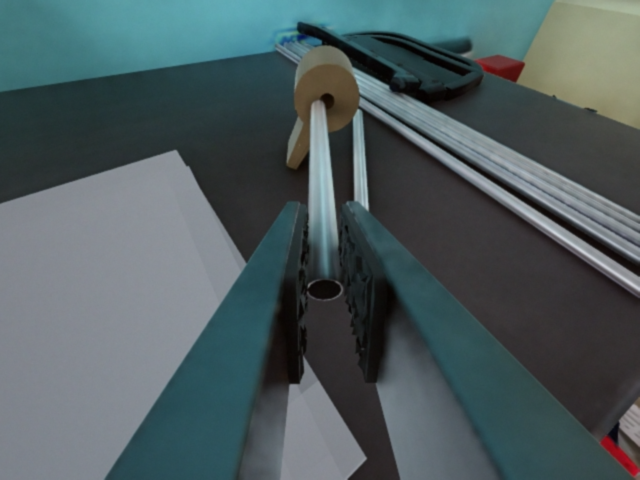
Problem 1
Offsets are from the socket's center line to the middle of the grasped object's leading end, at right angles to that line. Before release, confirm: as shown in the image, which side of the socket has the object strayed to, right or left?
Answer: Left

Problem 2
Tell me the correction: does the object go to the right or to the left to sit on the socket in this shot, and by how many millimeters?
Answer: To the right, 7.3 millimeters

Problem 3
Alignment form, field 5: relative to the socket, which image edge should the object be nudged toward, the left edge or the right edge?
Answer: Right edge

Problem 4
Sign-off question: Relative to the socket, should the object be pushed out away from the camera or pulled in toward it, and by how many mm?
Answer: In toward the camera, 2.5 mm

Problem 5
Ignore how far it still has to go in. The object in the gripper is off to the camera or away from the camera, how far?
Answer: Away from the camera, 2.5 mm.

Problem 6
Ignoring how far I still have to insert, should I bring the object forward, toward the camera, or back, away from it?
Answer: I should bring it forward.

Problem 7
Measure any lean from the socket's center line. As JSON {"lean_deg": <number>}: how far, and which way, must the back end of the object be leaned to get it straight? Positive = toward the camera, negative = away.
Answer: {"lean_deg": -7}
